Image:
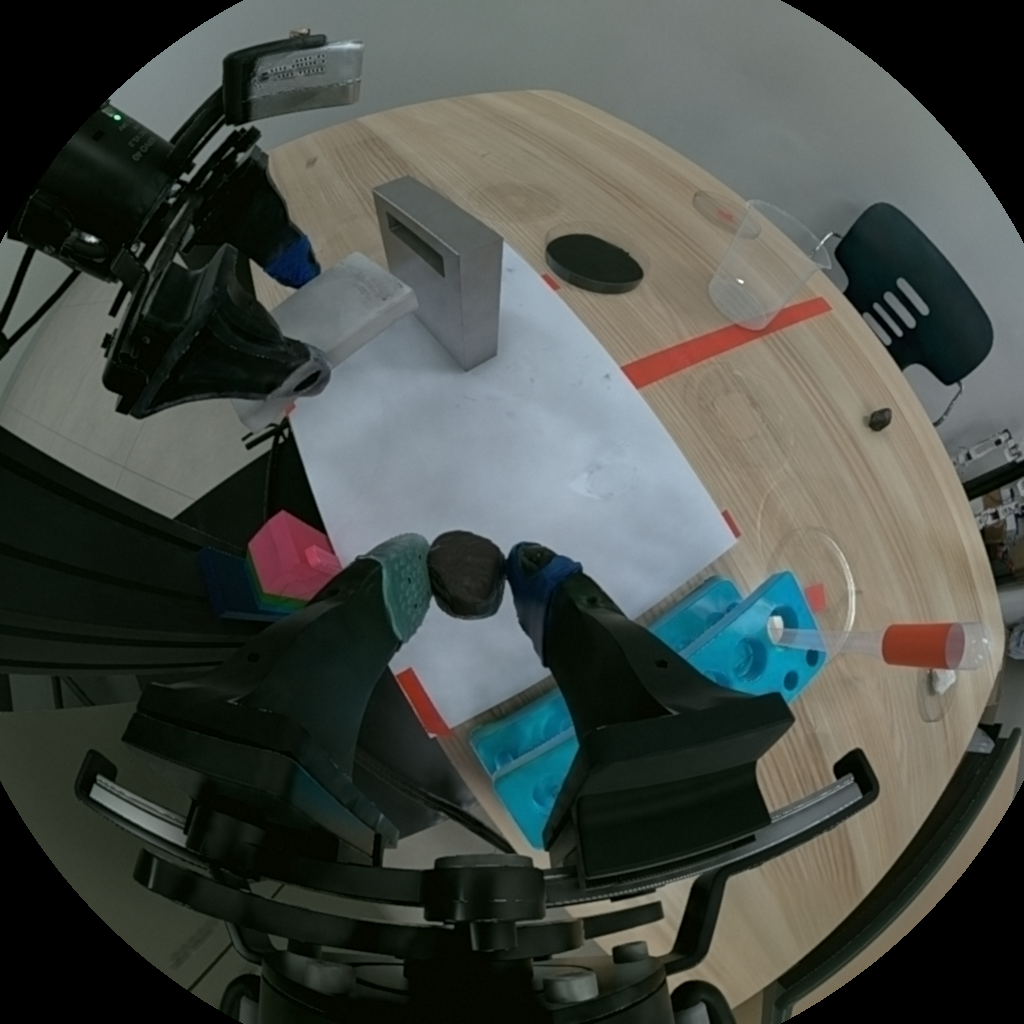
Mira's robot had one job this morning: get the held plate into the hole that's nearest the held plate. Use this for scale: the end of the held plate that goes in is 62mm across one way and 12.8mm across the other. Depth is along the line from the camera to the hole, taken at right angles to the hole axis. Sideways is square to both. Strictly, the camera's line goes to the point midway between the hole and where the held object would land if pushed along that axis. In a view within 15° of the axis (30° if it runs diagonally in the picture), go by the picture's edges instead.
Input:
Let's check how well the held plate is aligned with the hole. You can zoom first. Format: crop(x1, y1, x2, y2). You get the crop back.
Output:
crop(260, 140, 570, 450)
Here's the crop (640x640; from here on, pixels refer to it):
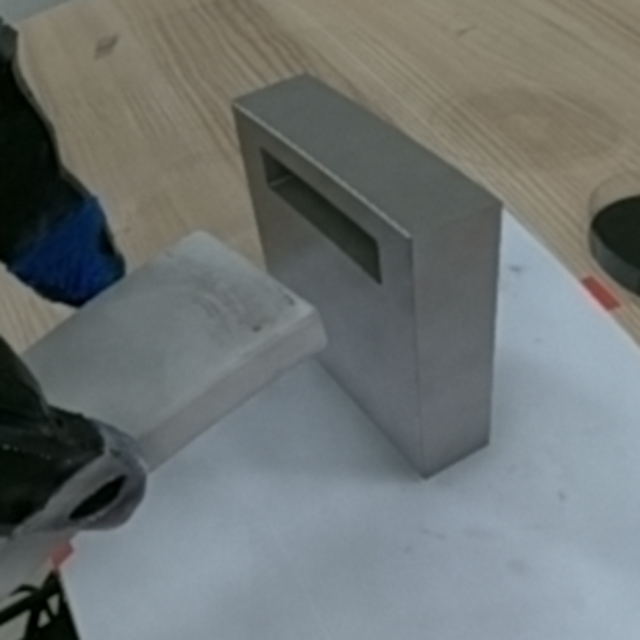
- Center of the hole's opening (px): (316, 209)
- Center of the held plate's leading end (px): (262, 279)
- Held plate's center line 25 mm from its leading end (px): (182, 332)
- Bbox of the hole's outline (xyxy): [259, 145, 382, 287]
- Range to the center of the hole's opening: 23.4 cm
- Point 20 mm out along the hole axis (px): (248, 240)
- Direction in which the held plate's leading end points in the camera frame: [0.74, -0.65, 0.17]
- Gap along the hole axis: 21 mm
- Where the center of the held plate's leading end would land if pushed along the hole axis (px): (333, 245)
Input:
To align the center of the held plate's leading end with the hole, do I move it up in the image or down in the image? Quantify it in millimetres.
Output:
Up, 11 mm
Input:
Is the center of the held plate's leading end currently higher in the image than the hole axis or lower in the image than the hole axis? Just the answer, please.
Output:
Lower
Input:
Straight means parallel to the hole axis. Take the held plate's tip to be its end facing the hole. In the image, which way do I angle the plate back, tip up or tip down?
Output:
Tip down
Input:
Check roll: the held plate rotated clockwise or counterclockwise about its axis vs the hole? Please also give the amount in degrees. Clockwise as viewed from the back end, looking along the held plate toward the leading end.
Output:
Counterclockwise, 4.5°
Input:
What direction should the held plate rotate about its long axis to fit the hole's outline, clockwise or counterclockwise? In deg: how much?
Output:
Clockwise, 4.5°
